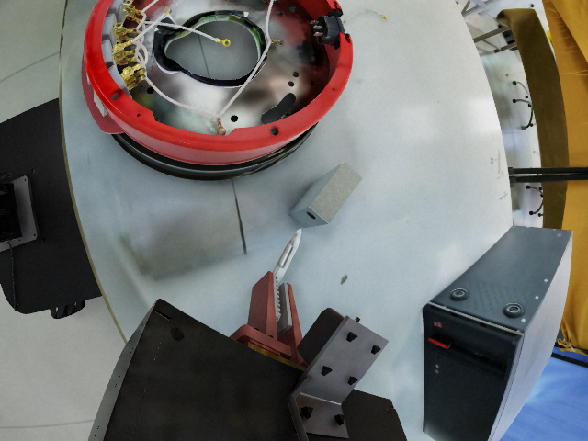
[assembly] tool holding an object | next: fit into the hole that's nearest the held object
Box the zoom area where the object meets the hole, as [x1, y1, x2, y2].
[230, 170, 330, 270]
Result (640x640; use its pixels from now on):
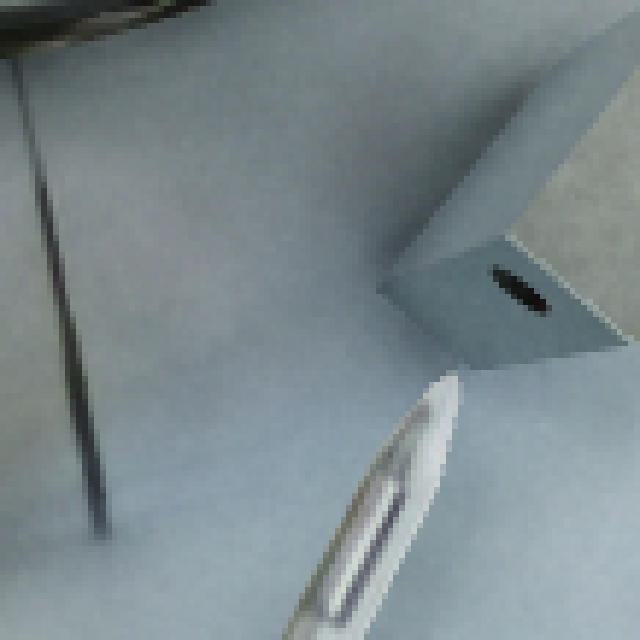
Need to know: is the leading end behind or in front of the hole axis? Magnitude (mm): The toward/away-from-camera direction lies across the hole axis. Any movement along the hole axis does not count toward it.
Can't tell exactly from this view: probably between 6.0 mm in front and 6.0 mm behind. A closer look or another angle would help.
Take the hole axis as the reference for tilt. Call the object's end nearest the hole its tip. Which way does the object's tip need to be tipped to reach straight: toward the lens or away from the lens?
Toward the lens, by 12°.
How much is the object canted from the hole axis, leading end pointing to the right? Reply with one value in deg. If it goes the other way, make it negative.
-10
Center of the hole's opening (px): (519, 290)
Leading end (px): (454, 375)
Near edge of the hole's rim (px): (526, 282)
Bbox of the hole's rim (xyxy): [490, 267, 549, 314]
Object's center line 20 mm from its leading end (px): (382, 516)
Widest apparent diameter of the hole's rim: 74 px
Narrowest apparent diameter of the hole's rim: 20 px
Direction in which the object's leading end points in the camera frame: [0.43, -0.81, 0.41]
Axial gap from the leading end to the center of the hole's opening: 13.2 mm
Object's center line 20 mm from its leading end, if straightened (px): (352, 506)
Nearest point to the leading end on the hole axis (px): (454, 374)
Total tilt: 15 degrees
